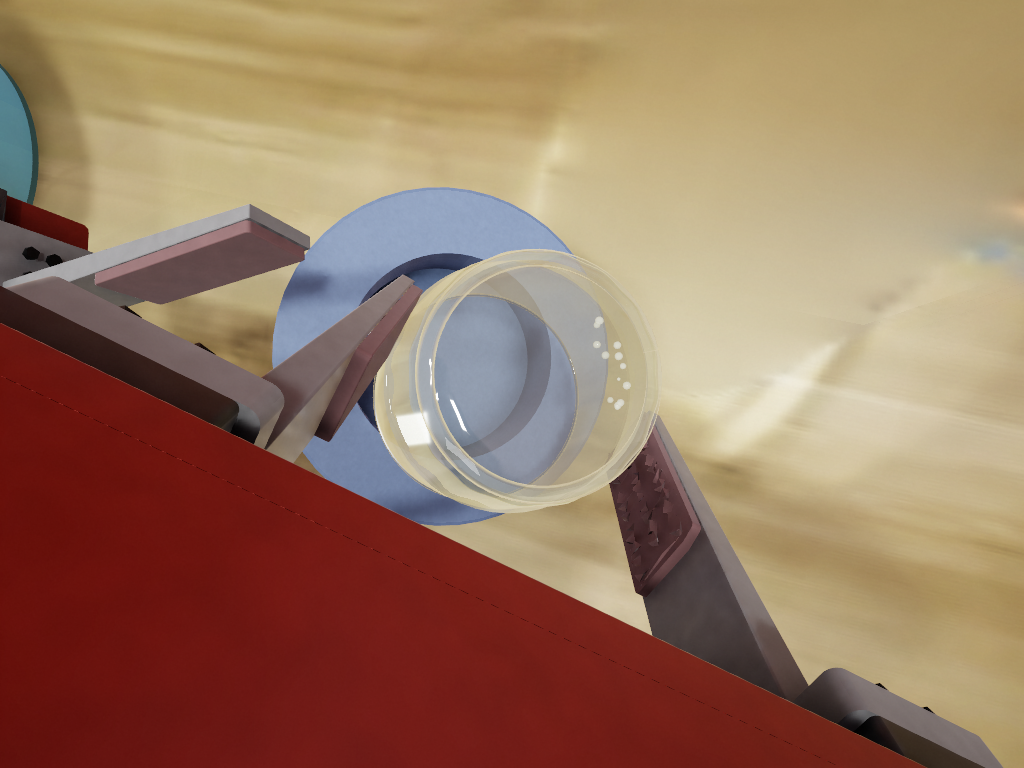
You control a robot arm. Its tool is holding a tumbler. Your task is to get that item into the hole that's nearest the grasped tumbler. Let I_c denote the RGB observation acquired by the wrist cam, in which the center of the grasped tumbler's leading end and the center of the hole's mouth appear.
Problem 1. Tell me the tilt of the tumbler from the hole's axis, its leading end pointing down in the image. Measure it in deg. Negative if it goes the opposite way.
5

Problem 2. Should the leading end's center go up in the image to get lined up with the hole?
Yes

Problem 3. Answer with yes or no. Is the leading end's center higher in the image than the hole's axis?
No

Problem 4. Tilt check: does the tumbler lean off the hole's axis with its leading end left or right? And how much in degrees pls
Right, 2°

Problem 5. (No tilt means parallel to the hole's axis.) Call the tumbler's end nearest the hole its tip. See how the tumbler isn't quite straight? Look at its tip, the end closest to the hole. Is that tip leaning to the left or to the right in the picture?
Right

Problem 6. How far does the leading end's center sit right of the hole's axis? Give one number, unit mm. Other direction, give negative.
7.8

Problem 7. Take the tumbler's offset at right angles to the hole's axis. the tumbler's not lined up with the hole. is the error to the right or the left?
to the right
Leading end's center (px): (479, 395)
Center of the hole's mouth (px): (453, 357)
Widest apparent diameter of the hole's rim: 208 px
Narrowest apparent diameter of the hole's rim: 203 px
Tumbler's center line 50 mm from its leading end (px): (511, 385)
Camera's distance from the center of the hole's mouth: 22.1 cm
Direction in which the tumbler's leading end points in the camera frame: [-0.23, 0.08, 0.97]
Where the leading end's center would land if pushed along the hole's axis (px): (473, 395)
